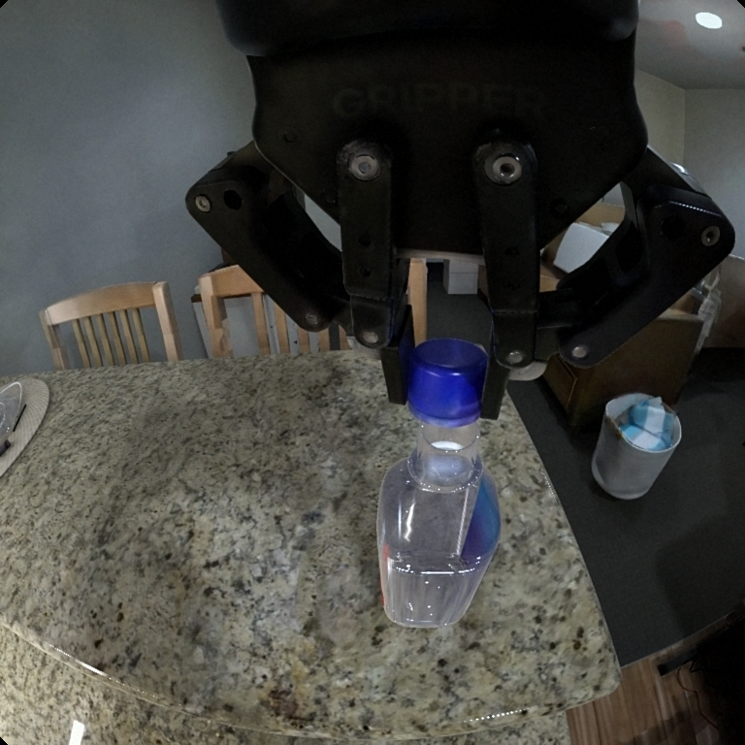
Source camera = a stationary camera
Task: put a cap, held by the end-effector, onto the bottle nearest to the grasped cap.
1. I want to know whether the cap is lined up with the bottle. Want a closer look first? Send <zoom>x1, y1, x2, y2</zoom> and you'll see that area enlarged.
<zoom>380, 320, 530, 470</zoom>
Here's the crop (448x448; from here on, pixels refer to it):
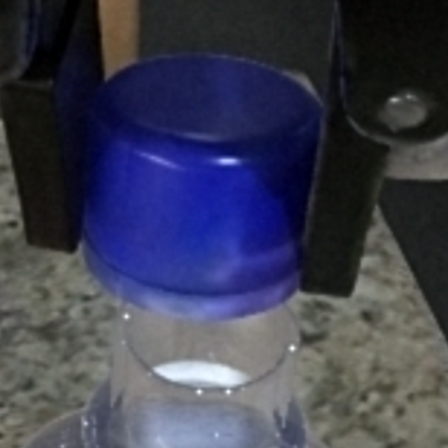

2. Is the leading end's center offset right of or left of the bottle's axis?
Left

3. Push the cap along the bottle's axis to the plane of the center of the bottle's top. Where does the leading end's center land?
(191, 296)

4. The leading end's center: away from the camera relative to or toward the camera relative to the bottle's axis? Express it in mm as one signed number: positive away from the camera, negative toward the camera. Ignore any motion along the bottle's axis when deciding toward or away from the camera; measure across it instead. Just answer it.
6.5

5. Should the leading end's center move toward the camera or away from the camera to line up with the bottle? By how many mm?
Toward, 6.5 mm

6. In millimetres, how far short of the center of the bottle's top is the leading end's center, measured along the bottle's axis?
7.9 mm

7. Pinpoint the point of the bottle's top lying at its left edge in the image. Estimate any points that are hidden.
(114, 320)

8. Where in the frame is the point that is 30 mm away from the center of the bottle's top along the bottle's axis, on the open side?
(227, 141)

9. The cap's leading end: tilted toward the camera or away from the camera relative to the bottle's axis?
Toward

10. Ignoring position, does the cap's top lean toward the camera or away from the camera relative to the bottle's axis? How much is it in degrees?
Away, 4°

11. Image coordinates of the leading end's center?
(195, 251)

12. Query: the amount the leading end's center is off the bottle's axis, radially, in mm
7.1 mm
